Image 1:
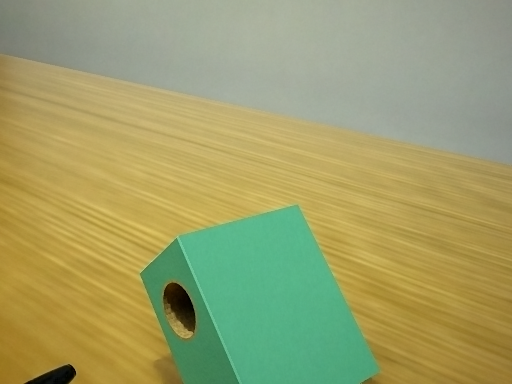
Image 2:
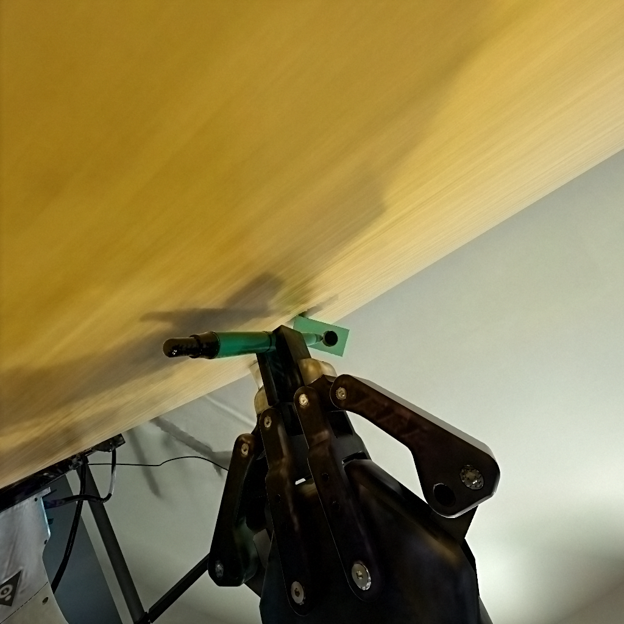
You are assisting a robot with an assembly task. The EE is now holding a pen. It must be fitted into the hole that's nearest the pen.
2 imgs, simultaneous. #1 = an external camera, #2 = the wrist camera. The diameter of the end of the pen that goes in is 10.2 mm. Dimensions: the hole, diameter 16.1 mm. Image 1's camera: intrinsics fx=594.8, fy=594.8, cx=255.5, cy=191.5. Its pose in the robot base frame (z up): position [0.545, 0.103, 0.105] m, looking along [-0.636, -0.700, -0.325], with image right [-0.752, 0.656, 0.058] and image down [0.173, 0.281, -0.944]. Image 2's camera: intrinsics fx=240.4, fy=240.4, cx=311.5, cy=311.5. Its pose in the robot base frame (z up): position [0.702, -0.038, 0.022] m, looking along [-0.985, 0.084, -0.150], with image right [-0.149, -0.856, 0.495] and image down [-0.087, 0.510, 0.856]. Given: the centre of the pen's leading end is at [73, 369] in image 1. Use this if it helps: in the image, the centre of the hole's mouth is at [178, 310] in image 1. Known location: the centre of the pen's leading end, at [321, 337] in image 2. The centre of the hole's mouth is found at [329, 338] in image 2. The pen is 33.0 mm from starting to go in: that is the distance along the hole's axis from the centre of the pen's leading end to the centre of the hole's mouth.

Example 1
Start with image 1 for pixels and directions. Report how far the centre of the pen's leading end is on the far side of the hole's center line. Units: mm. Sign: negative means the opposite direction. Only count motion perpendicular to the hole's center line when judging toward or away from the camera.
-0.7
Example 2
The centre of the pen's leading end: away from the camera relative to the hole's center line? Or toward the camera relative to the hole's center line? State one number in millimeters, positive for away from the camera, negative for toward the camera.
-0.7
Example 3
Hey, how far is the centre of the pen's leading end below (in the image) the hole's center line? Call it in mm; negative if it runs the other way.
4.7
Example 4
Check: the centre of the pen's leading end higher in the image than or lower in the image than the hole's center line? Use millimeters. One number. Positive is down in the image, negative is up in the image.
4.7
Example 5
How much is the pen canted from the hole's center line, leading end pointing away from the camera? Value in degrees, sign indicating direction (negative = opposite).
7
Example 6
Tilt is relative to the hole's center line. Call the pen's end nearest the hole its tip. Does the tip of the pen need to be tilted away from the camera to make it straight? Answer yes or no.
no
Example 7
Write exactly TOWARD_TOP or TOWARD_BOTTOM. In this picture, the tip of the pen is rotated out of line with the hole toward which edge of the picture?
TOWARD_TOP
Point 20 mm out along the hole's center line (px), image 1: [114, 333]
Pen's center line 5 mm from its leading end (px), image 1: [56, 381]
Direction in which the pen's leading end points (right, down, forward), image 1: [0.58, -0.35, 0.73]
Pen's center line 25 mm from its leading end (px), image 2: [309, 338]
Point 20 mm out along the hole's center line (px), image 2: [327, 339]
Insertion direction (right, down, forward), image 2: [0.15, 0.09, 0.99]
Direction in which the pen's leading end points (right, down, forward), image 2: [0.41, 0.07, 0.91]
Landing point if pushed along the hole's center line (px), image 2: [325, 337]
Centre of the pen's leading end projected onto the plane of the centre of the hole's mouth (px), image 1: [185, 326]
